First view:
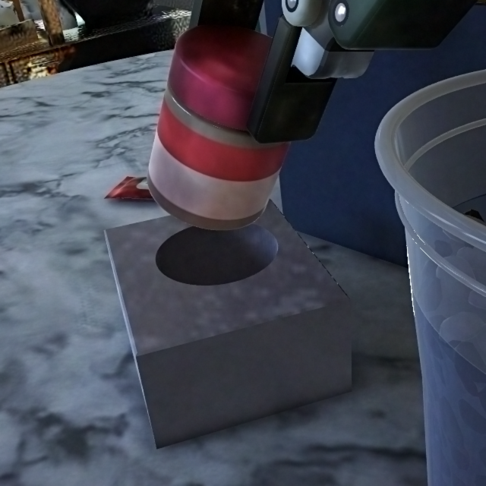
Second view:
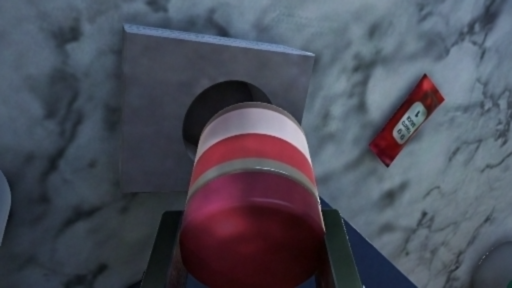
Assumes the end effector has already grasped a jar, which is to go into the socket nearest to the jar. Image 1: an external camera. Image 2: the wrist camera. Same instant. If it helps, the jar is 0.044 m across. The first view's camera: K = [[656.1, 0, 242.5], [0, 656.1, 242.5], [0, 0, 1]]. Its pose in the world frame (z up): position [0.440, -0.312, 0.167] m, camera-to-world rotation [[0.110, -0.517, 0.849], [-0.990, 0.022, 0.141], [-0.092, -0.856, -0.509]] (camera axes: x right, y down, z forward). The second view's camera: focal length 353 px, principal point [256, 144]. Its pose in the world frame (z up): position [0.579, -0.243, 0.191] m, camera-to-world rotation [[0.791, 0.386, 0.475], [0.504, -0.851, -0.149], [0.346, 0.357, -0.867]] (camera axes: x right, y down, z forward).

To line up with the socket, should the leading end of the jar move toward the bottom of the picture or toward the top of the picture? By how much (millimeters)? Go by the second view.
0.2 mm down
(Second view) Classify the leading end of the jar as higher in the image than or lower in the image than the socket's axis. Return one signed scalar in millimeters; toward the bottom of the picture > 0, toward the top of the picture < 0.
-0.2
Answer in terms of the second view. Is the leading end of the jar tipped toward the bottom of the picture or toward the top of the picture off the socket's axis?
Up
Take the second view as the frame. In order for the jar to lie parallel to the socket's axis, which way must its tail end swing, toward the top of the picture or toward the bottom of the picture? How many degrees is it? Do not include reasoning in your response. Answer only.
13° up
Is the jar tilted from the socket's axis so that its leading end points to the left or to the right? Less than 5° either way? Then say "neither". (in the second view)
Right
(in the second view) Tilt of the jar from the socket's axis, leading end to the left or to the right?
Right
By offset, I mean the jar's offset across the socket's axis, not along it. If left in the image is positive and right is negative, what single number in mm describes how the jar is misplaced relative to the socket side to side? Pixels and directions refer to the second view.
-2.2 mm
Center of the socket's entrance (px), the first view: [216, 250]
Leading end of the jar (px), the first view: [206, 192]
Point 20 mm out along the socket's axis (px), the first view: [210, 203]
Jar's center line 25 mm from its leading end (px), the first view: [223, 135]
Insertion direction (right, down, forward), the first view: [0.09, 0.86, 0.51]
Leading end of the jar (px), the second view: [252, 146]
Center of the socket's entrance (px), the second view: [231, 129]
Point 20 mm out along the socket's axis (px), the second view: [245, 144]
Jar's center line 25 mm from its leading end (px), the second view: [252, 187]
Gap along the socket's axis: 23.6 mm
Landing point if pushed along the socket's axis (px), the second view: [235, 128]
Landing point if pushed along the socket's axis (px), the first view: [213, 248]
